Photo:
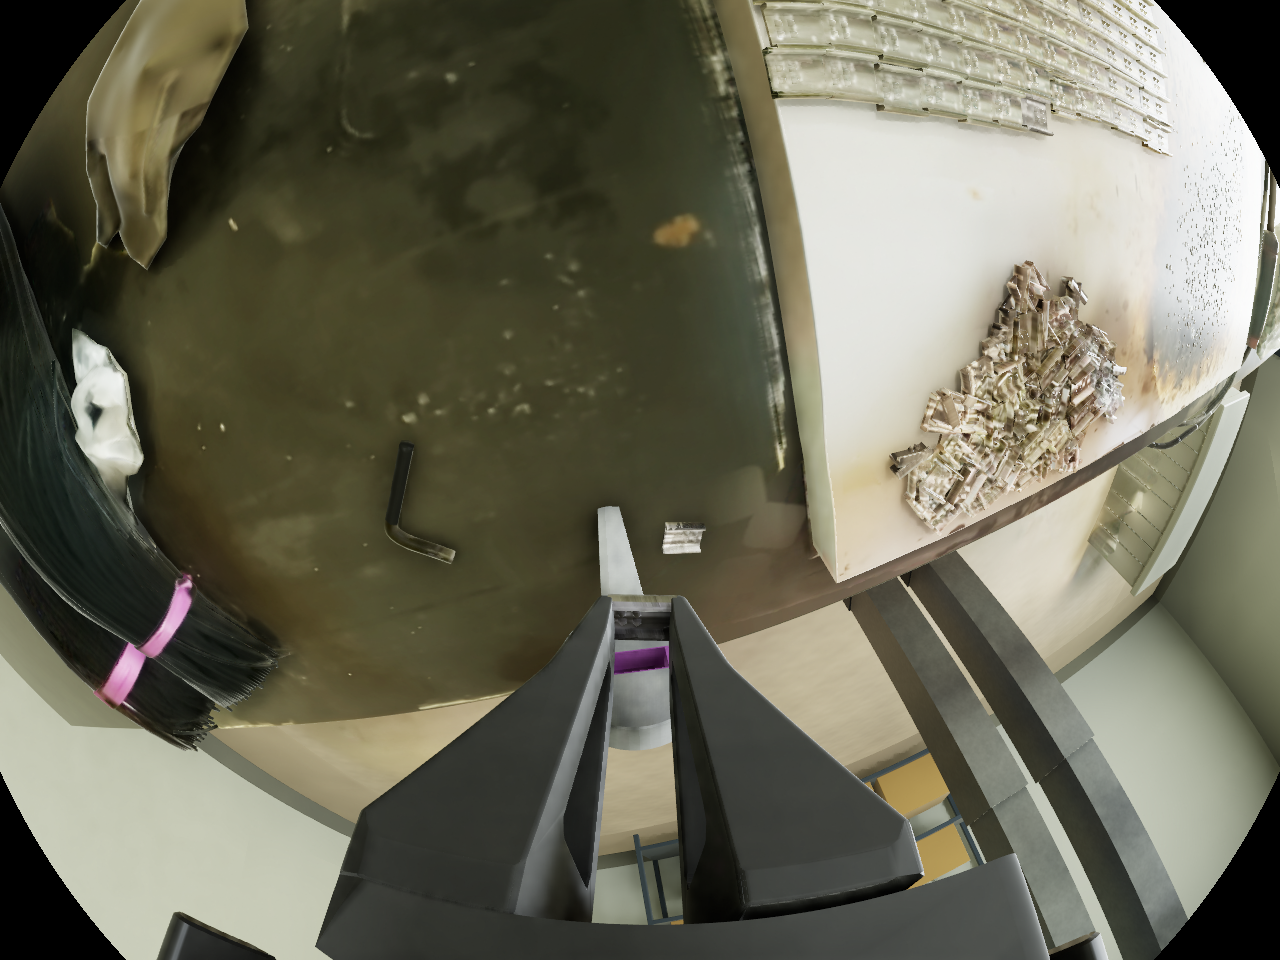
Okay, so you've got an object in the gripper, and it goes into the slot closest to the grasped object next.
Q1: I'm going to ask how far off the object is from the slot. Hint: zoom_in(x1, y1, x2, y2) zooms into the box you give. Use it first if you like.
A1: zoom_in(560, 550, 740, 730)
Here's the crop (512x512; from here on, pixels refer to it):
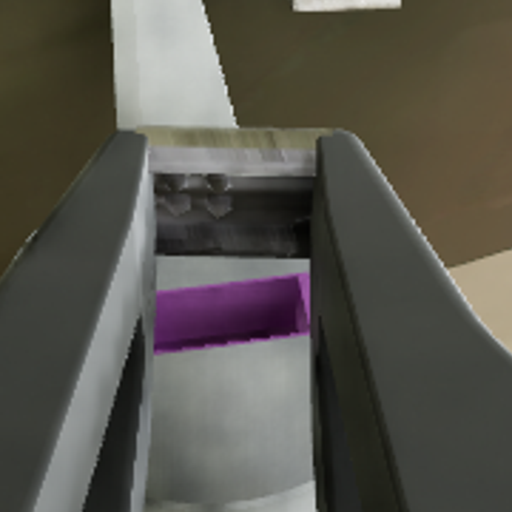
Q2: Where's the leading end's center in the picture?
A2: (234, 242)
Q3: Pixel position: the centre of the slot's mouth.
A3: (208, 316)
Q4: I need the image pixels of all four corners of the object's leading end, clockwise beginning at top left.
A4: (145, 220), (324, 224), (325, 263), (141, 259)
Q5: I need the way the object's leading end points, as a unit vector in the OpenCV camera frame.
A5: [0.01, 0.79, 0.61]
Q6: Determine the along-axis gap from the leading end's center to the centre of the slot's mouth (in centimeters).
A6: 1.2
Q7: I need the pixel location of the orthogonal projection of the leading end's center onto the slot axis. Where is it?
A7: (203, 235)
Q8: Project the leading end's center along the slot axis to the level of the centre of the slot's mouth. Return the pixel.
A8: (236, 323)
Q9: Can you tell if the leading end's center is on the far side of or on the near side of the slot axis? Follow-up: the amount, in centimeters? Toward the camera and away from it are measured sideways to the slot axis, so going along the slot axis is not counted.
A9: 0.1 cm to the near side
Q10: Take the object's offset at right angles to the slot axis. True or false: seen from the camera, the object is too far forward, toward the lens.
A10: True
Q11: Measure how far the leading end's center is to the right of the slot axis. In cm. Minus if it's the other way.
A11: +0.3
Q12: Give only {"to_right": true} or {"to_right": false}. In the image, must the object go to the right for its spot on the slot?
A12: {"to_right": false}
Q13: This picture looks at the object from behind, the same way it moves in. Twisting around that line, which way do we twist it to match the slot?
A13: Counterclockwise.
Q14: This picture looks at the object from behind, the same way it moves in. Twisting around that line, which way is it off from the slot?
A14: Clockwise.
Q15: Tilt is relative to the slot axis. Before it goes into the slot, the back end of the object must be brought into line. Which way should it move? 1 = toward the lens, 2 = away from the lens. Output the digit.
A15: 2
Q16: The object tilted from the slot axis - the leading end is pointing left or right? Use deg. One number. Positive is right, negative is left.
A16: -1
